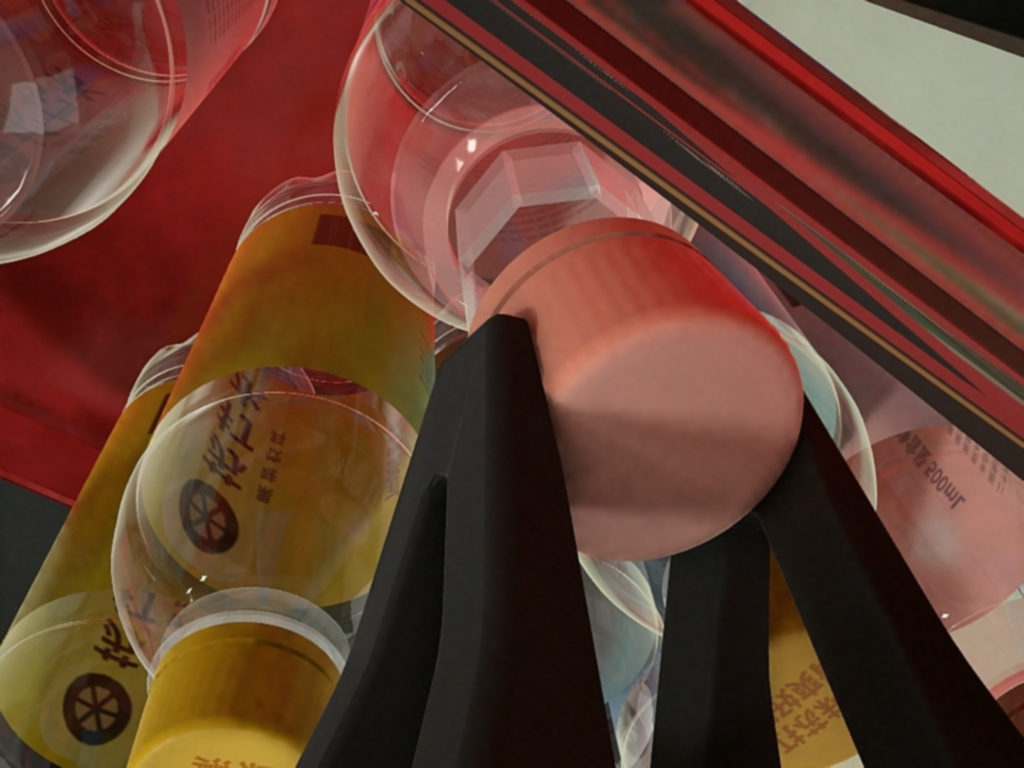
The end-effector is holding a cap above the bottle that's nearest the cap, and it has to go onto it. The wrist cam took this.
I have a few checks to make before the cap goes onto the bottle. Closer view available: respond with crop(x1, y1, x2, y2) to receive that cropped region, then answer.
crop(330, 130, 770, 570)
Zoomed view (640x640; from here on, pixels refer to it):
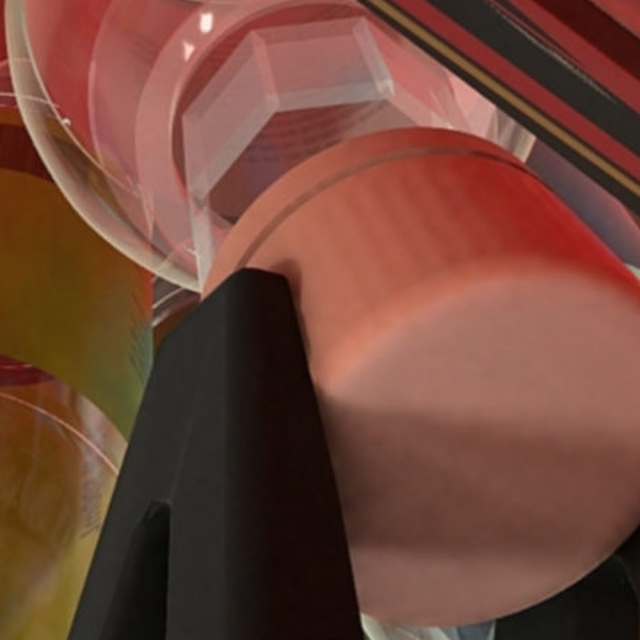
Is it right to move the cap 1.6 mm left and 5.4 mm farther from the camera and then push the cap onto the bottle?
No. That move goes the wrong way. Swing the cap's back end 11 degrees left and 8 degrees closer to the camera, pivoting on its leading end. Shift the cap 1.6 mm left and 5.4 mm closer to the camera. Then slide it straight on.
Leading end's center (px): (387, 311)
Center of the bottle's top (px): (341, 228)
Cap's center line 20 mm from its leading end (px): (494, 461)
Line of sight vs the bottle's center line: 24 degrees
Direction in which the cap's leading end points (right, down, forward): [-0.28, -0.51, 0.81]
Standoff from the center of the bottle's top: 5.0 mm
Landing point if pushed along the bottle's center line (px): (378, 283)
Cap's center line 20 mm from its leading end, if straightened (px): (431, 449)
